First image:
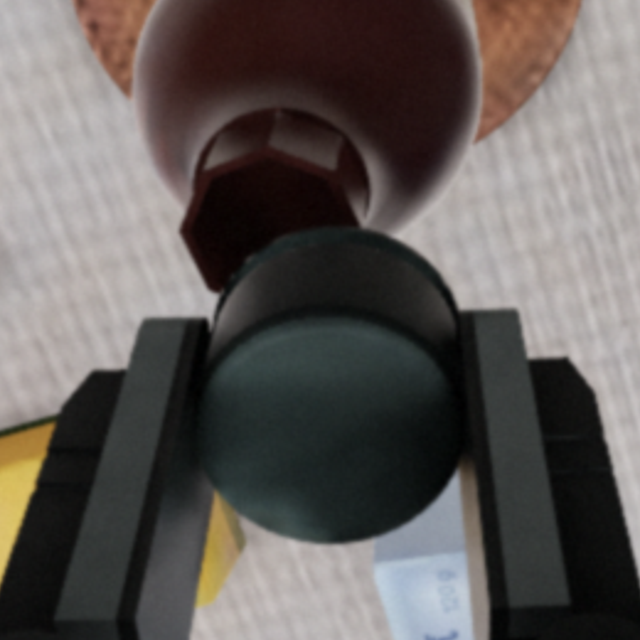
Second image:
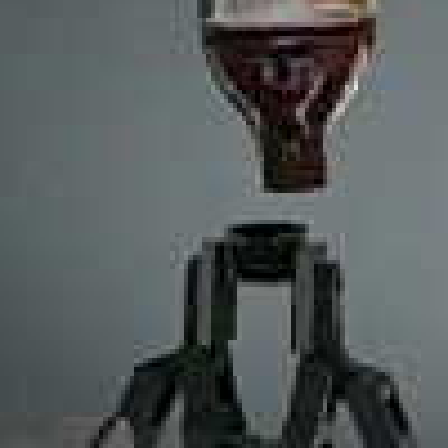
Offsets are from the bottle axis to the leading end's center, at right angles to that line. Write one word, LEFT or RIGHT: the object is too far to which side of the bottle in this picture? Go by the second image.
LEFT

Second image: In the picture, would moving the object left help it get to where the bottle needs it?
No

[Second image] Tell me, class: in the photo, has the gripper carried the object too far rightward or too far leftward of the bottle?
It has carried it too far leftward.

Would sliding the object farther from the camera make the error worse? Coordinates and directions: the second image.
No

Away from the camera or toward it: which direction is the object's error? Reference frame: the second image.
Toward the camera.

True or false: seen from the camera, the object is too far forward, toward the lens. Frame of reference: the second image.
True
